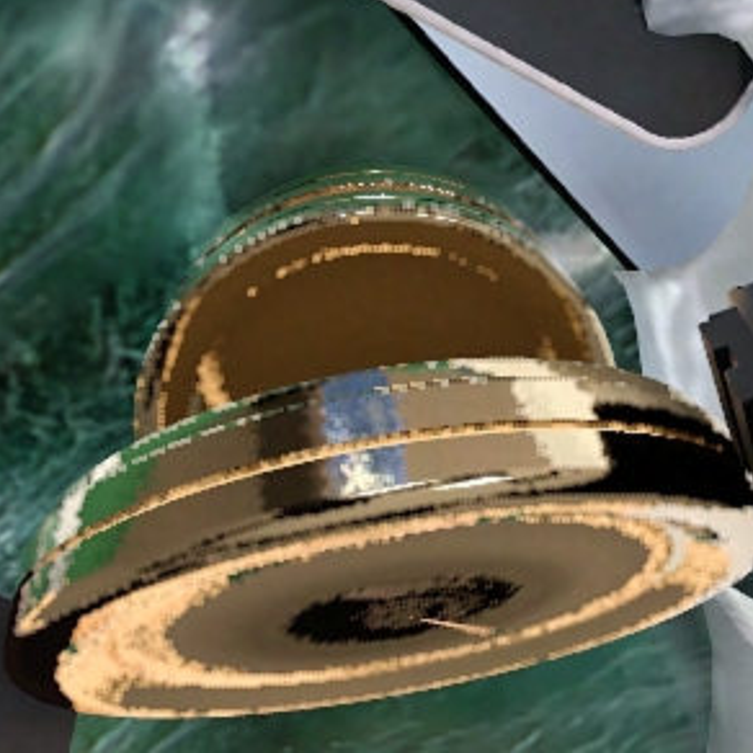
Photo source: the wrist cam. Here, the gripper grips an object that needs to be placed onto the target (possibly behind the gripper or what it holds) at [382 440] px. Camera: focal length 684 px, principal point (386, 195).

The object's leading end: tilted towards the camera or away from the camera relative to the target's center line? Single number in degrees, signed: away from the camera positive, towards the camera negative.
-29
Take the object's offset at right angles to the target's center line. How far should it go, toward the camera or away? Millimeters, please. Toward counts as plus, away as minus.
-7.6 mm
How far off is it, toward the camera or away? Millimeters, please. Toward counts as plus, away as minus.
+7.6 mm
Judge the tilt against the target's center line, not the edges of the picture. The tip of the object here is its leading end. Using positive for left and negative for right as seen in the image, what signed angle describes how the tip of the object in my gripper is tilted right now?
3°
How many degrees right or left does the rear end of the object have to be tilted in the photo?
3° left.
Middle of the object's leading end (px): (392, 525)
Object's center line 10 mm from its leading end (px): (407, 627)
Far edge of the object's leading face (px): (391, 605)
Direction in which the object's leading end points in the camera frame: [-0.15, -0.72, 0.68]
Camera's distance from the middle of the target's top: 10.9 cm
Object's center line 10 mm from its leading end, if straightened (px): (399, 602)
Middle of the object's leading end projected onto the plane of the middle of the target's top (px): (380, 396)
